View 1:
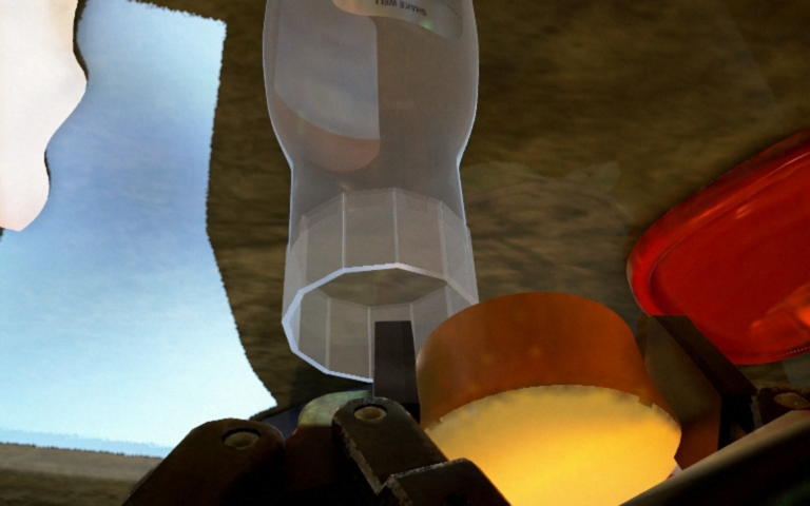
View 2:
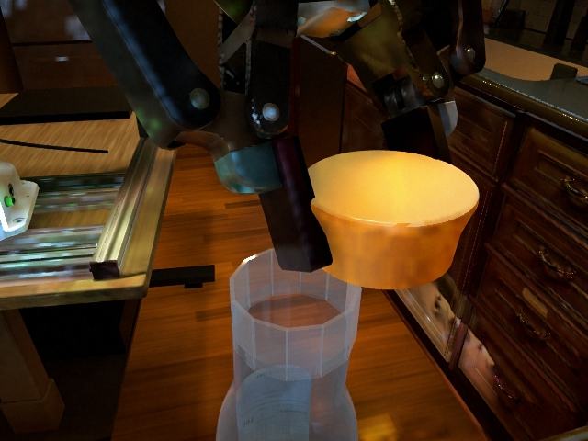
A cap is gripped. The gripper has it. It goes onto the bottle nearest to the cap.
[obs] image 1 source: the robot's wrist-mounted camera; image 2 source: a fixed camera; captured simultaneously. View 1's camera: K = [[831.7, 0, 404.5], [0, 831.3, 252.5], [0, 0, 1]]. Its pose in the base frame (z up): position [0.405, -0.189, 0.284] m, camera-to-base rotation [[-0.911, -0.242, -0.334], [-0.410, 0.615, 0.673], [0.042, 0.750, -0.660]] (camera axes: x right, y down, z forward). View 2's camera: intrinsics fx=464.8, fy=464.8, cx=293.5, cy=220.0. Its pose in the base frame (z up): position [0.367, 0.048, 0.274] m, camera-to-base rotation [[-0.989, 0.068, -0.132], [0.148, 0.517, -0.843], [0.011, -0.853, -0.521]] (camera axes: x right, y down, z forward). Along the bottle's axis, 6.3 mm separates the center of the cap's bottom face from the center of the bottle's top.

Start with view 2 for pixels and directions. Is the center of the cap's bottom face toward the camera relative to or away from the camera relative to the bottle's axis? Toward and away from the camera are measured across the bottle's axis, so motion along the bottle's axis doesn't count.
away

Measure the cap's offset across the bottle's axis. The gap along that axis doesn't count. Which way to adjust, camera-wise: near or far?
Near.

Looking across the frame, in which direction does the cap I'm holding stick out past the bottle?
To the right.

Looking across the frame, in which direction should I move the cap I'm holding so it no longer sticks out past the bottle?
To the left.

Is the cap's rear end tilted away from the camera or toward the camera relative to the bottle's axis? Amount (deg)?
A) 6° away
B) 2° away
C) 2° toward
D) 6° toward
B

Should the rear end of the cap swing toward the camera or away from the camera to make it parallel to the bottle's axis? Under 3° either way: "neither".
neither

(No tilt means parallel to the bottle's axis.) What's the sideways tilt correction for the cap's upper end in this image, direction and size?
Right, 2°

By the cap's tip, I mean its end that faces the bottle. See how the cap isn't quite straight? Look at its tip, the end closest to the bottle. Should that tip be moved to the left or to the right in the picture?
Left
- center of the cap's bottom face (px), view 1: (525, 363)
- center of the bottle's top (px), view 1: (383, 327)
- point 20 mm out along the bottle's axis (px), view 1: (385, 412)
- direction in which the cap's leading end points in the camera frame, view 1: [-0.03, -0.72, 0.70]
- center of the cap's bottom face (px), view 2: (379, 247)
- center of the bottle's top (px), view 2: (294, 282)
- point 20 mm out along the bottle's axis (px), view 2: (295, 228)
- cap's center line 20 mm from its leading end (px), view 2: (384, 191)
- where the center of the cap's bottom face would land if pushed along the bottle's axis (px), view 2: (377, 262)
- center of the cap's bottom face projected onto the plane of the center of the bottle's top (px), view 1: (520, 338)

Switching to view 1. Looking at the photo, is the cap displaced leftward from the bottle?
No

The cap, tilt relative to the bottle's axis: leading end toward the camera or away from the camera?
away

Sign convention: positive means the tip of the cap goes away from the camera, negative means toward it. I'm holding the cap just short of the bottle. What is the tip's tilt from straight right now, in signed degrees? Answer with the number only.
3
